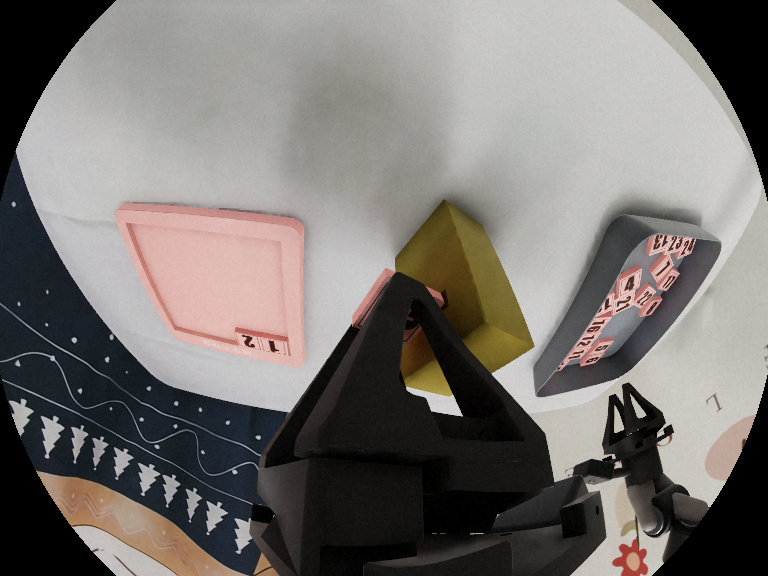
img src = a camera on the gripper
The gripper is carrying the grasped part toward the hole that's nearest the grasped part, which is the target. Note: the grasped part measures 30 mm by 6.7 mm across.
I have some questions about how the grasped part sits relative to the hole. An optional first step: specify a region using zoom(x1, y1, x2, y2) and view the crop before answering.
zoom(340, 270, 480, 410)
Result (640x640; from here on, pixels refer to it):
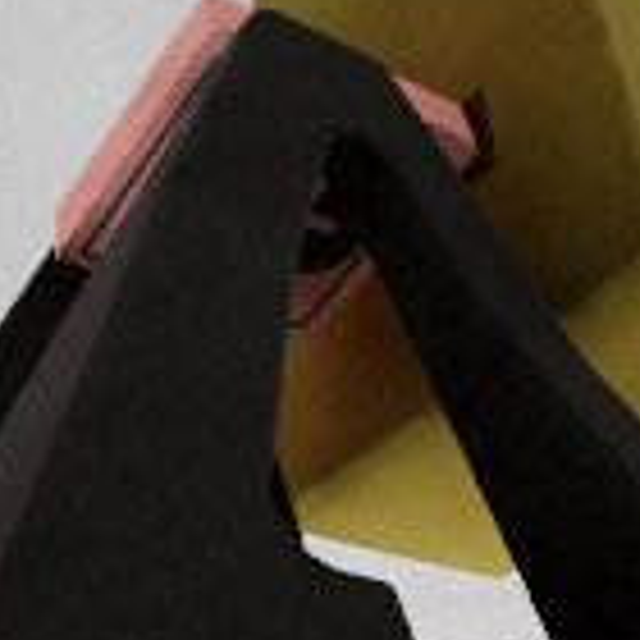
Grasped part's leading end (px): (383, 231)
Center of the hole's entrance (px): (384, 216)
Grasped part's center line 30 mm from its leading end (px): (126, 129)
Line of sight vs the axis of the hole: 58.5 degrees
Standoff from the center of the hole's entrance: 3.1 mm
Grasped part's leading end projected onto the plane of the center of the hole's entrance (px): (406, 240)

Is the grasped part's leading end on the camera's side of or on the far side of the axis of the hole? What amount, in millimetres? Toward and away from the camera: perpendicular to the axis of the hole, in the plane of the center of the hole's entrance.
Camera's side, 5.8 mm

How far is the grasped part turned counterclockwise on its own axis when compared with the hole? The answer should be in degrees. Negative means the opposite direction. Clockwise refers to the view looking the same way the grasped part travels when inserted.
10.9

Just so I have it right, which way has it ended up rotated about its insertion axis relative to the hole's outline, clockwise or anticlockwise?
Anticlockwise

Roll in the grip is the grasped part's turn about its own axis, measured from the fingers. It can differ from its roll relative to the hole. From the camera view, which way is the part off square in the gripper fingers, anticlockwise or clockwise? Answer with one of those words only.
anticlockwise

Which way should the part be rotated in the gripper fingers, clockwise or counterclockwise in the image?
Clockwise
